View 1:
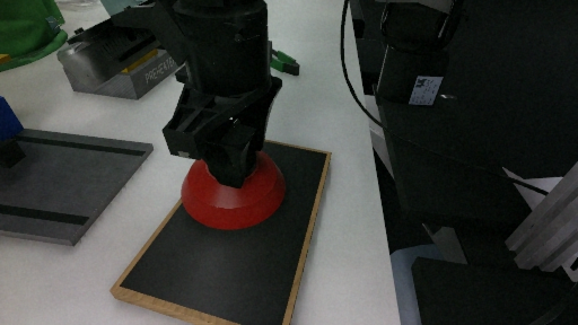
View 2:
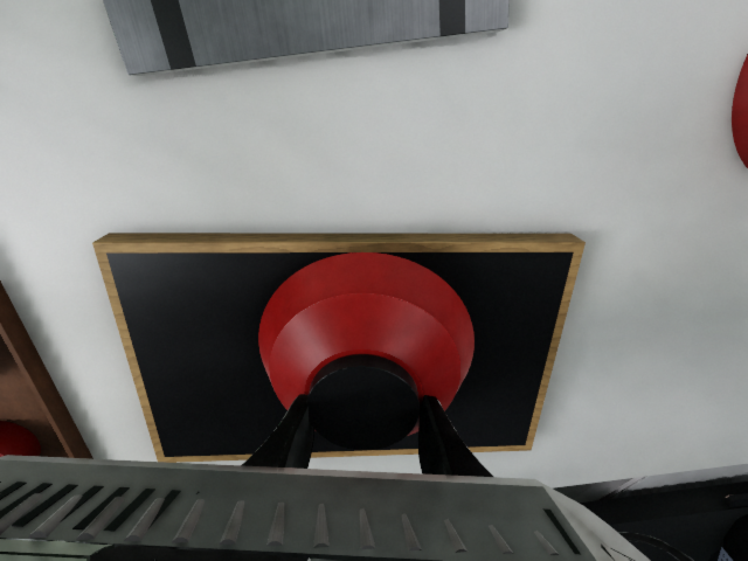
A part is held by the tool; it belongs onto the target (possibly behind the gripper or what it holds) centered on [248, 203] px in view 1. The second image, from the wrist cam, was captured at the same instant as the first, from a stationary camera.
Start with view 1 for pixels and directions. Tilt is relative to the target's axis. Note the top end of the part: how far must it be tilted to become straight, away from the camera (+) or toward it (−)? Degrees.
5°
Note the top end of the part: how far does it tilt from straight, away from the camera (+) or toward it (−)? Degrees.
-5°
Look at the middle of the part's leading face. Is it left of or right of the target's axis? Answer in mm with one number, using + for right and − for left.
-12.8
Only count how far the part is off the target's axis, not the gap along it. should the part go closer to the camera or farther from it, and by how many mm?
closer to the camera, 15.5 mm
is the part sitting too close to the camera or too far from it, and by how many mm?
too far from the camera, 15.5 mm
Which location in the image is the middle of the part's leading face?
(234, 185)
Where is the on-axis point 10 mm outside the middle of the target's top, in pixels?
(248, 197)
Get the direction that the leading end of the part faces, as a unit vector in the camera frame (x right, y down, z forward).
[-0.07, 0.71, 0.70]
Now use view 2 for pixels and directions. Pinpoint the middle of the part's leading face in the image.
(366, 350)
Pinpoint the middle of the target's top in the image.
(349, 364)
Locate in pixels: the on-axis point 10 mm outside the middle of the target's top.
(349, 376)
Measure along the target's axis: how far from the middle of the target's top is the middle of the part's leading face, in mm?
13.1 mm
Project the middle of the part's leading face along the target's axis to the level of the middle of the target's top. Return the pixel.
(365, 335)
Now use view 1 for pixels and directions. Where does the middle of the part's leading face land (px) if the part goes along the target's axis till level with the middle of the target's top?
(235, 194)
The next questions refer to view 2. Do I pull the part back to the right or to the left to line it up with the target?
left
